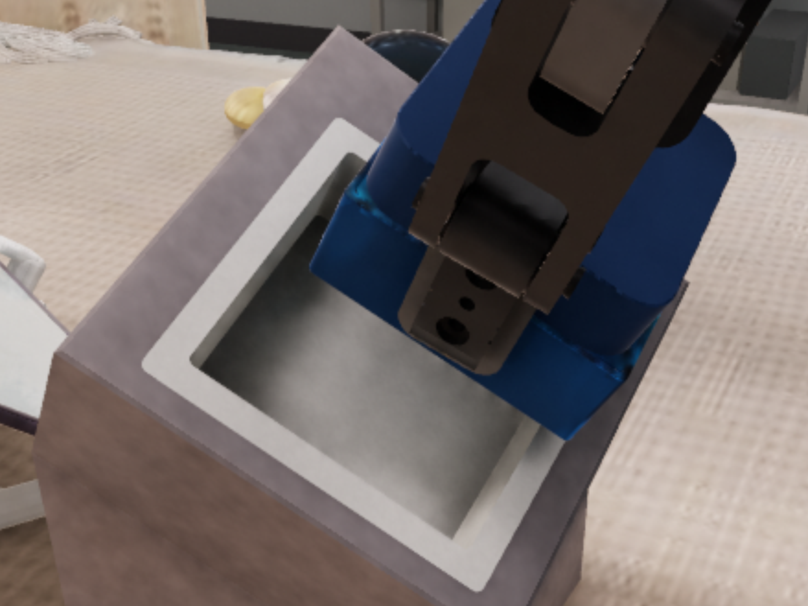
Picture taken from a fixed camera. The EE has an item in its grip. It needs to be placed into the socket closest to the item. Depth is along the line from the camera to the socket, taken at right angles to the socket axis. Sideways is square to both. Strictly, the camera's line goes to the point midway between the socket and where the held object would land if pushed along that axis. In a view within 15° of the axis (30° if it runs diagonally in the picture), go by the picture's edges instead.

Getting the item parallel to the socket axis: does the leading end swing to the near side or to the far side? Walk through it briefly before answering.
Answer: If it were straight, the item would be seen about 42° from end-on
It's seen about 46° from end-on
Its tail end leans 46 - 42 = 4° to the far side, so its leading end points to the near side
Answer: far side
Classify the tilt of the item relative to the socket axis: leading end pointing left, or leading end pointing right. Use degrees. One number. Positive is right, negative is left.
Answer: 3
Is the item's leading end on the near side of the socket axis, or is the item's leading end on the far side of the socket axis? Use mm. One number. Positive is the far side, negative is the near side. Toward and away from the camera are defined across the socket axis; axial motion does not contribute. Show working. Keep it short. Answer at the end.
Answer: Leading end at (502, 259), socket at (411, 337)
Gap along the axis ≈ 5.2 mm
Pushed straight in, it lands at (492, 272)
Its miss has a component of 101.7 px to the far side
Scale that way ≈ 3.64 px/mm
Offset = 101.7 / 3.64 = 27.9 mm
Answer: 27.9
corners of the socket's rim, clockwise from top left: (354, 143), (599, 319), (473, 554), (184, 360)
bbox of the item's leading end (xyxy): [303, 92, 669, 447]
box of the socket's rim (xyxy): [184, 143, 599, 554]
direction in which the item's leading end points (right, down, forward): [-0.38, 0.44, 0.81]
